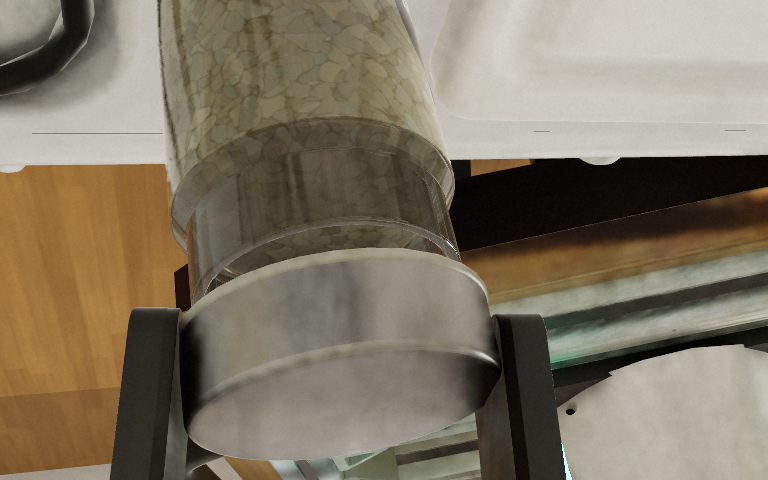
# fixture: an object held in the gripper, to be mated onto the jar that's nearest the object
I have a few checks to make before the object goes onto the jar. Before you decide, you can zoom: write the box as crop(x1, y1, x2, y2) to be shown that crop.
crop(110, 40, 550, 480)
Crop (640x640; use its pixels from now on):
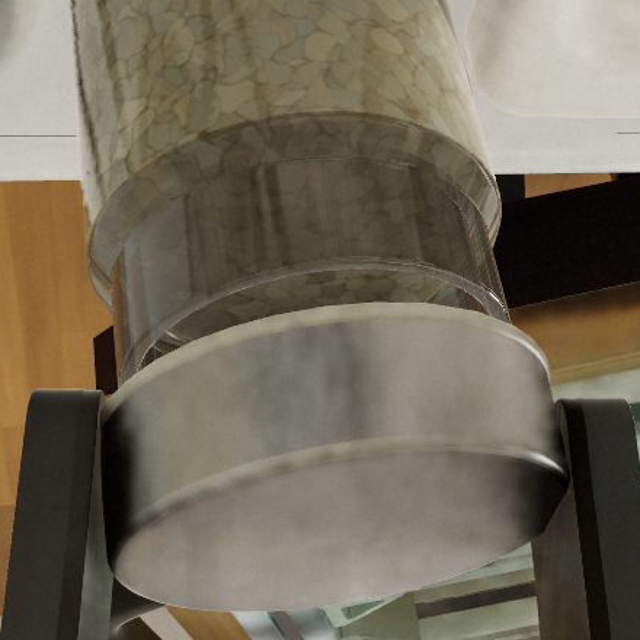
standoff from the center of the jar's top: 1.6 mm
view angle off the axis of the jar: 61°
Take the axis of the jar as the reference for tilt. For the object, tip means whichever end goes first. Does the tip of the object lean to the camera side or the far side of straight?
It leans to the camera side, by 3°.
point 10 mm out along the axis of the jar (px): [335, 465]
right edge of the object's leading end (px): [547, 373]
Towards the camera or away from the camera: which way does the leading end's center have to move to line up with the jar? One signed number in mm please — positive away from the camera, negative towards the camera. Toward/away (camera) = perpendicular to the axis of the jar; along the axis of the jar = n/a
-5.1
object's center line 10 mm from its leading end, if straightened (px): [341, 502]
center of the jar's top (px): [319, 372]
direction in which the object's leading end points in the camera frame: [-0.17, -0.86, 0.47]
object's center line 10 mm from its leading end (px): [340, 505]
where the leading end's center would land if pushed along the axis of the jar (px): [323, 396]
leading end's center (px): [325, 411]
